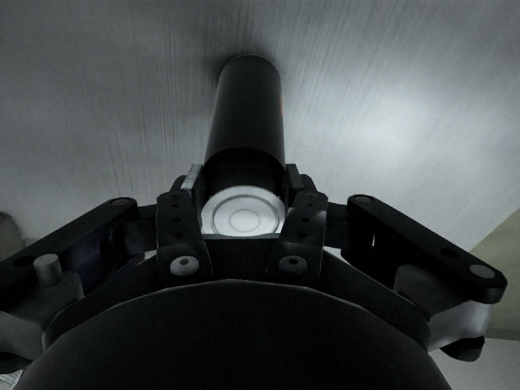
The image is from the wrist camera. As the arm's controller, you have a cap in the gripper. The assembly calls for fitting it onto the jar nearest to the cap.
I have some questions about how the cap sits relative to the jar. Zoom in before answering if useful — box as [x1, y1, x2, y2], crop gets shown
[140, 90, 310, 260]
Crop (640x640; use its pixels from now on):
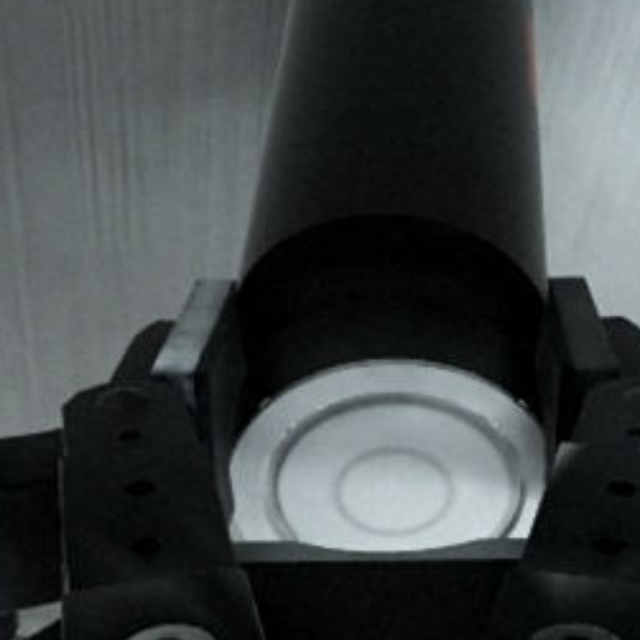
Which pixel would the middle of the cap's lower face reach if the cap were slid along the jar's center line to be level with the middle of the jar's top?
(395, 394)
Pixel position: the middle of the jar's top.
(390, 339)
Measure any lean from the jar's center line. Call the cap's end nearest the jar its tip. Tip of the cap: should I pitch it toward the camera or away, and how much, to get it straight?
Toward, 8°
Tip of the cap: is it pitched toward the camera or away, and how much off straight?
Away, 8°
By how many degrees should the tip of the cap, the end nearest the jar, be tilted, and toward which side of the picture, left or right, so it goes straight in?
3° to the right
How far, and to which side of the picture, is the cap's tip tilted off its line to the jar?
3° to the left
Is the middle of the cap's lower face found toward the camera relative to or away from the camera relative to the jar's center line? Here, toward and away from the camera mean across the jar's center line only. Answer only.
Away
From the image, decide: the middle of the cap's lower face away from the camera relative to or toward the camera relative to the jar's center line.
Away
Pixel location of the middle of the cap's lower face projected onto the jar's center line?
(388, 370)
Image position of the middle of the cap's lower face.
(393, 425)
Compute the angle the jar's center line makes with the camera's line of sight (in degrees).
45°
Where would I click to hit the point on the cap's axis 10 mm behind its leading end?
(393, 478)
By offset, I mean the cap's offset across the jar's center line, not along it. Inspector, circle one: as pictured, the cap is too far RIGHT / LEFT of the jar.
Right
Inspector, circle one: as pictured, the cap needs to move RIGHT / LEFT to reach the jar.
Left
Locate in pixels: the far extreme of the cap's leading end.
(386, 535)
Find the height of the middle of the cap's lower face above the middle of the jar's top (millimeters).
5.4 mm
